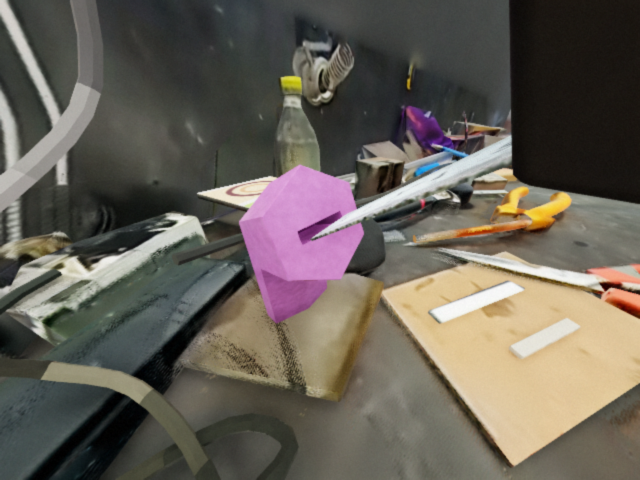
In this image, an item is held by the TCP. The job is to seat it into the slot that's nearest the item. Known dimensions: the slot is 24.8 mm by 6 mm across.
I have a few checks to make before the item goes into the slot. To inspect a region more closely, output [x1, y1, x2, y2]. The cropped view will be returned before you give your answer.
[180, 30, 510, 360]
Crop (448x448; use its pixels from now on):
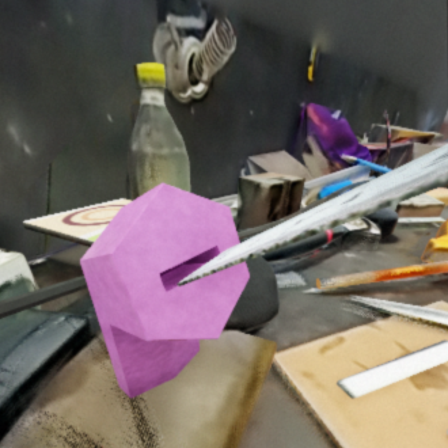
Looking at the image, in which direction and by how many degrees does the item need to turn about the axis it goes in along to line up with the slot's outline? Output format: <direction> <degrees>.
clockwise 6
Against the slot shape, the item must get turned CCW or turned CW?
CW
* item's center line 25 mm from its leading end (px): [271, 237]
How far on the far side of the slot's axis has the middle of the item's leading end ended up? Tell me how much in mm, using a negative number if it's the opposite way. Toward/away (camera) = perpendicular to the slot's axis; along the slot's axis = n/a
-4.8
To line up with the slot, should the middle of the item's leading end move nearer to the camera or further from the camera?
further
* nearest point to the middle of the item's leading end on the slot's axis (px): [215, 266]
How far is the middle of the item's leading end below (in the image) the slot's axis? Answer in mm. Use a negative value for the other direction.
0.3
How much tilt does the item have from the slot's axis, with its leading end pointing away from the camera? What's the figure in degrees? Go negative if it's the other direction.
4
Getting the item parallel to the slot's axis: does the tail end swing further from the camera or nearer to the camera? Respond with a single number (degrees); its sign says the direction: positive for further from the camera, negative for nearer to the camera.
4
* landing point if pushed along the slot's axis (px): [181, 268]
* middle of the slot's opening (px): [193, 267]
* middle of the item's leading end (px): [202, 267]
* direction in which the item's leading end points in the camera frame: [-0.50, 0.18, 0.85]
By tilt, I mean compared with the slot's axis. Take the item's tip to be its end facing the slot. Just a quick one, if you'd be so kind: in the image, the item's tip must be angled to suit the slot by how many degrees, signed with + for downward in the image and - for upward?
-12°
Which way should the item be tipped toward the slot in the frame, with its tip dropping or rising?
rising
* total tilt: 13°
